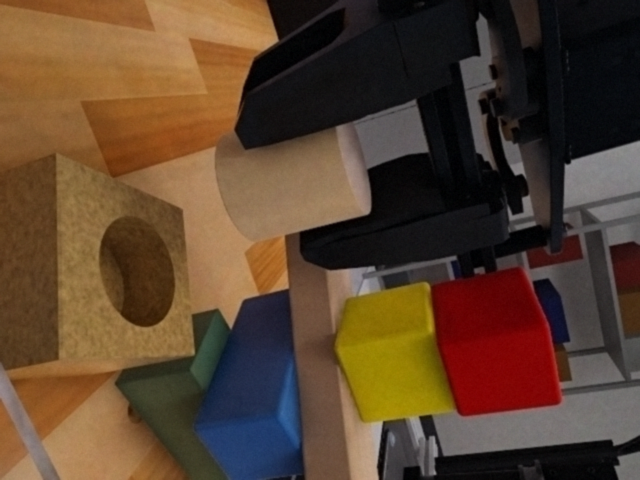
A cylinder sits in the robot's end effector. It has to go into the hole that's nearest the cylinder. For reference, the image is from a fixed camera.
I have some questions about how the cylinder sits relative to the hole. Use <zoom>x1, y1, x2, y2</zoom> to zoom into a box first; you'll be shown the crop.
<zoom>60, 70, 450, 460</zoom>
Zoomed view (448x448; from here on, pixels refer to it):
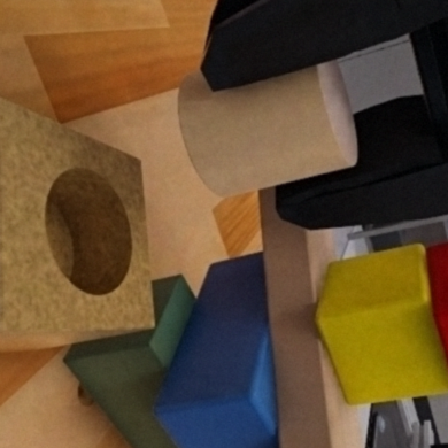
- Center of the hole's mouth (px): [92, 230]
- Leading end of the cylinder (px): [210, 135]
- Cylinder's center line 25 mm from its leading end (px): [316, 105]
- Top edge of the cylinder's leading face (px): [193, 72]
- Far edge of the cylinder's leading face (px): [233, 132]
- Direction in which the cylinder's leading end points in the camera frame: [-0.94, 0.22, 0.28]
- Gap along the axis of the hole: 31.2 mm
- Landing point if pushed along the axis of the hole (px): [94, 168]
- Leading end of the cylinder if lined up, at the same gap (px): [214, 200]
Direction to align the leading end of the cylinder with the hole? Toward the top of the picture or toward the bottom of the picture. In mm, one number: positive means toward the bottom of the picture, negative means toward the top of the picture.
13.7
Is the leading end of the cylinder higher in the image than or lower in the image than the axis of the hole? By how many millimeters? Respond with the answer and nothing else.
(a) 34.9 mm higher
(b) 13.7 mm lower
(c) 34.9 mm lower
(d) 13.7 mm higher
d
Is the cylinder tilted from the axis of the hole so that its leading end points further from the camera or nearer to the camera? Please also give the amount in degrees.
0 degrees
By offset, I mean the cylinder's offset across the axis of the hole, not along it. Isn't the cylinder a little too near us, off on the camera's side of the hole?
No
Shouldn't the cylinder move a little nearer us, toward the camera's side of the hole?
Yes
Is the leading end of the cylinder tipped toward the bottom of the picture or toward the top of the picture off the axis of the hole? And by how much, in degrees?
0 degrees
